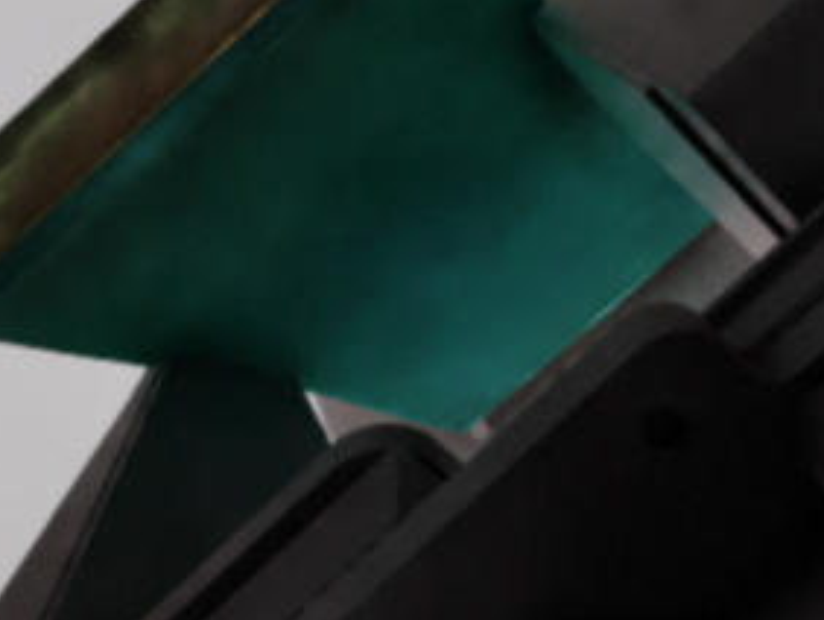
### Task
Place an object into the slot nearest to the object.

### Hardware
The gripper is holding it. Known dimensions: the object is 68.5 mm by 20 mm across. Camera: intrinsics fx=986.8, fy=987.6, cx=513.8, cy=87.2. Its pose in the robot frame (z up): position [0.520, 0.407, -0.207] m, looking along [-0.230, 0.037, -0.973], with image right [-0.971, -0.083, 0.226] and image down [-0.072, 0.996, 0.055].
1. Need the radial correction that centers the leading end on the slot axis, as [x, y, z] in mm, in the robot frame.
[-0.2, 0.1, 0.1]
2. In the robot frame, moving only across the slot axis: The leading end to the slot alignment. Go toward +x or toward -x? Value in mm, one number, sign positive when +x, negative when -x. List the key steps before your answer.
Move to the right ≈ 0.2 mm, along [-0.88, -0.15, 0.46]
Move toward the bottom of the picture ≈ 0.1 mm, along [-0.02, 0.96, 0.27]
x: 0.2 × -0.88 + 0.1 × -0.02 = -0.2 mm
=> -0.2
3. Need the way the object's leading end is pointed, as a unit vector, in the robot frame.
[-0.63, 0.37, -0.68]
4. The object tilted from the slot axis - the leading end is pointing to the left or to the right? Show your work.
Leading end at (569, 282)
50 mm back along its center line: (446, 212)
If it were straight, that would be at (500, 272)
The difference has a component of 57.2 px to the left
At about 6.3 px/mm, that's 57.2 / 6.3 = 9.1 mm
Its back end leans asin(9.1 / 50) = 10° that way, so its leading end points to the right
=> Right
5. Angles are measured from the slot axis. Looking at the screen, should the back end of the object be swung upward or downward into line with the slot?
downward
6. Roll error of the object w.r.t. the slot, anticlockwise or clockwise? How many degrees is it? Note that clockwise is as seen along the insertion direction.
Clockwise, 1°
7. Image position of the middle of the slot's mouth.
(574, 283)
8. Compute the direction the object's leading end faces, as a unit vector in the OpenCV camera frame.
[0.43, 0.38, 0.82]
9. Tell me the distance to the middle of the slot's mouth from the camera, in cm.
20.1 cm
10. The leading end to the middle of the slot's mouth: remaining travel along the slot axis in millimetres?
Hard to tell when looking along the axis: about 0 to 8 mm. A look from the side would help.
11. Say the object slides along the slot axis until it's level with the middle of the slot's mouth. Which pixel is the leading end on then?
(572, 283)
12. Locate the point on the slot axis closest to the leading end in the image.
(570, 283)
